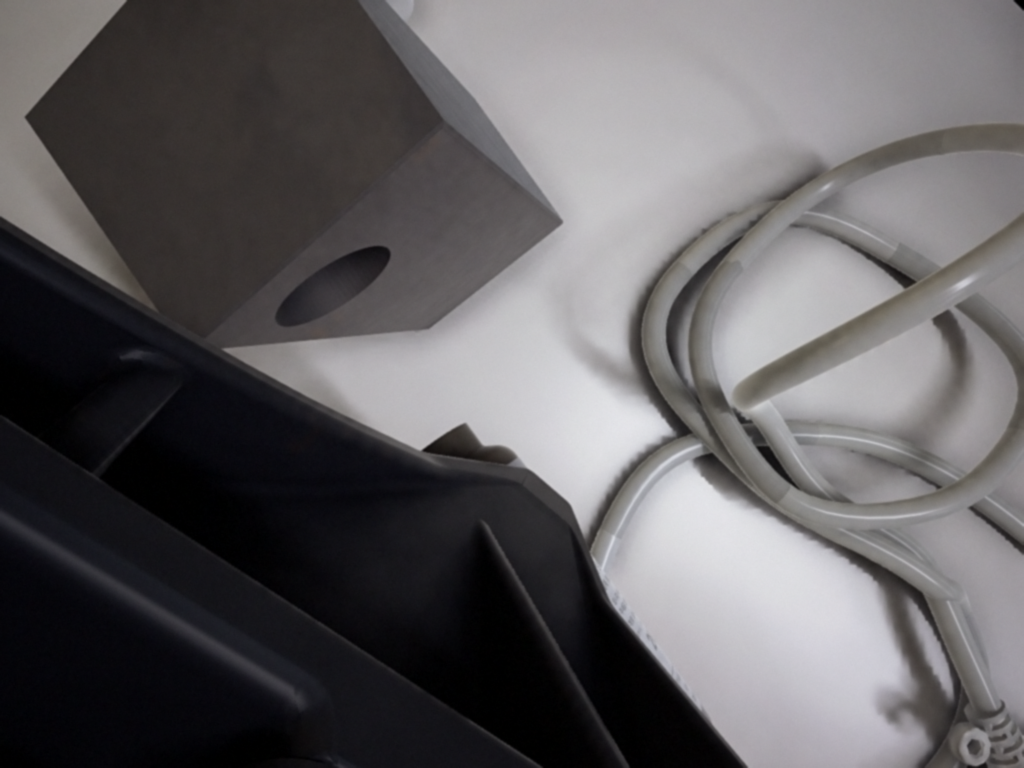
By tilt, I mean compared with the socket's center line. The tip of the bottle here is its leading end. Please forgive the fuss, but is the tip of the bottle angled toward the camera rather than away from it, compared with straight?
No
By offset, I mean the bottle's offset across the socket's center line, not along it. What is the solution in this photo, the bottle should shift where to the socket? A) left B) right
B
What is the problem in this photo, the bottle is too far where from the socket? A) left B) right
A
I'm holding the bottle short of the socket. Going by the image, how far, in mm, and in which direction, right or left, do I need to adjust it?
2.5 mm, right
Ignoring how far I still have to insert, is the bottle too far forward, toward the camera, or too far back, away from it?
It's too far forward.
